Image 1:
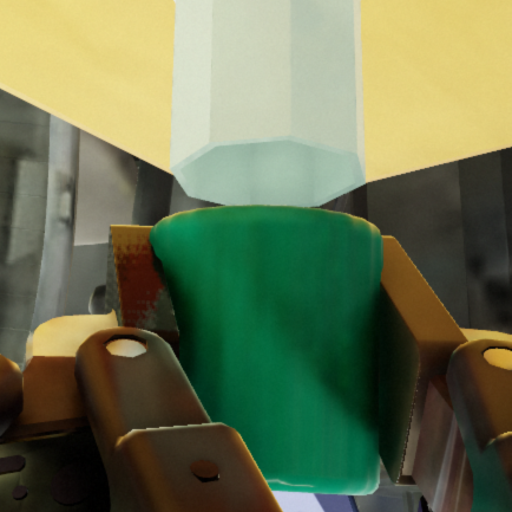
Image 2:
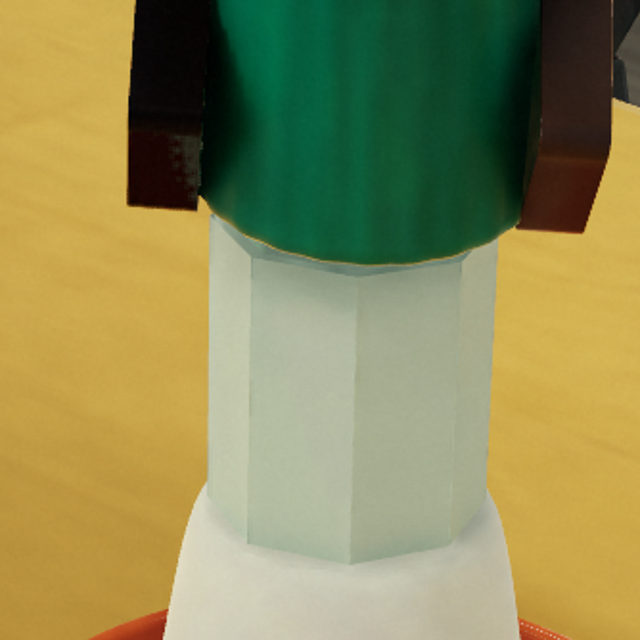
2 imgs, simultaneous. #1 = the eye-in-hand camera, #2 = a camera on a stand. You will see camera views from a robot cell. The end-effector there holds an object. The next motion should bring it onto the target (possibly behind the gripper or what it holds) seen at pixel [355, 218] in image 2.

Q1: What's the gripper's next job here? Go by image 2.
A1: Tilt the object's tail end 7° away from the viewer, pivoting on its leading end. Move the object 5.6 mm away from the viewer. Then guide it straight on.
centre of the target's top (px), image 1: [267, 176]
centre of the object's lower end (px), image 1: [264, 228]
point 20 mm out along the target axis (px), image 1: [267, 306]
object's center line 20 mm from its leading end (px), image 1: [261, 360]
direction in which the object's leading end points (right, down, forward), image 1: [0.06, -0.98, 0.21]
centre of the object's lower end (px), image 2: [364, 183]
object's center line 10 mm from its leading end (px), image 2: [369, 94]
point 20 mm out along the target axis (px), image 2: [361, 32]
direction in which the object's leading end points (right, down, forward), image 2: [-0.10, 0.83, 0.55]
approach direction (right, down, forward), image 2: [-0.08, 0.90, 0.43]
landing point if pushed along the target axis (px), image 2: [362, 240]
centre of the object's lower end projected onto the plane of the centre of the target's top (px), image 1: [263, 191]
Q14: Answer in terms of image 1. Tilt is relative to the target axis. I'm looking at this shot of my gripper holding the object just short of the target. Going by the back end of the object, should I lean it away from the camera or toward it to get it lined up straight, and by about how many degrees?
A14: Toward the camera, 7°
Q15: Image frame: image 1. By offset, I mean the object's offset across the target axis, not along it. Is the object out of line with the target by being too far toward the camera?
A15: No
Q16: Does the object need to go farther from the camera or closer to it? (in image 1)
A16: Closer to the camera, by 5.6 mm.
